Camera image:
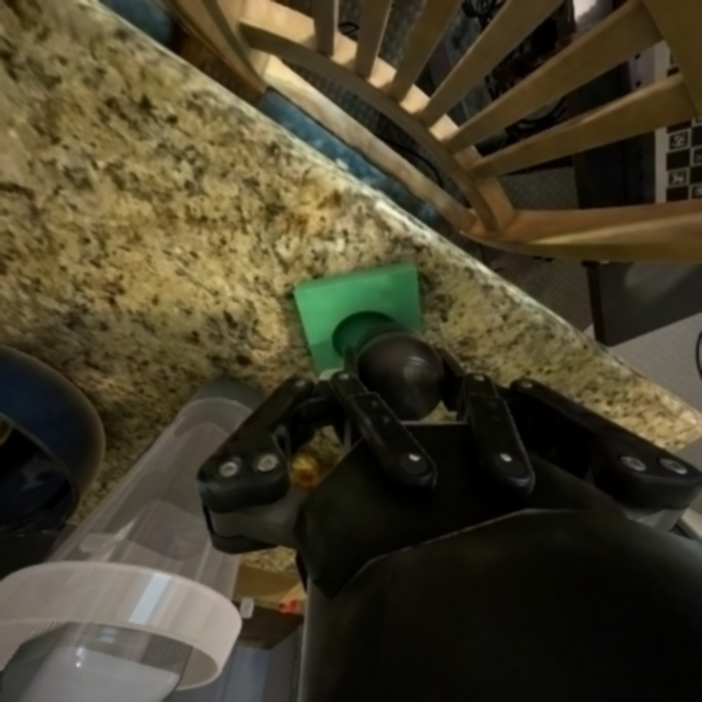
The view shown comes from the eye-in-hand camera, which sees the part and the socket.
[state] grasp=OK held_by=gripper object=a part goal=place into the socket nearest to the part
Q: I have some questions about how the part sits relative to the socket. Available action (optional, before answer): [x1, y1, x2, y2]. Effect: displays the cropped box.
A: [280, 280, 470, 470]
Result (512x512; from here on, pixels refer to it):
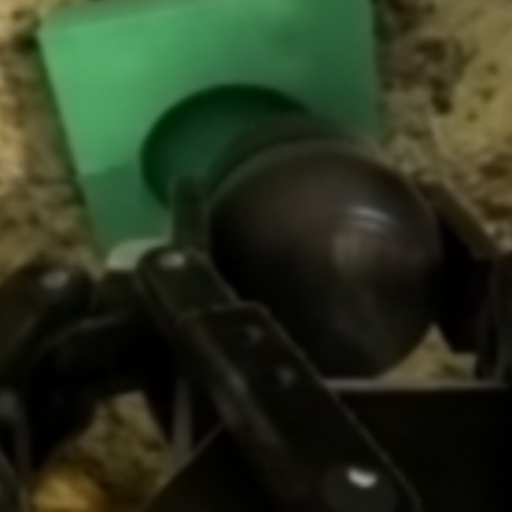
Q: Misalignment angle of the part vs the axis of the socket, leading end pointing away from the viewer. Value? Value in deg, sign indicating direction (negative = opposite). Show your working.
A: Leading end at x=296, y=203
30 mm back along its center line: x=318, y=275
If it were straight, that would be at x=316, y=277
The difference has a component of 1.4 px toward the viewer
At about 3.9 px/mm, that's 1.4 / 3.9 = 0.4 mm
Its back end leans asin(0.4 / 30) = 1° that way, so its leading end points away from the viewer
=> 1
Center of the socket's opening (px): x=235, y=178
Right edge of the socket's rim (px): x=335, y=157
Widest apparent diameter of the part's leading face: 197 px
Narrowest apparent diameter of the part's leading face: 169 px
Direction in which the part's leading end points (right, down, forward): [-0.03, -0.48, 0.88]
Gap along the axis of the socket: 20.7 mm
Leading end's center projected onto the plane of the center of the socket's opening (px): x=285, y=163
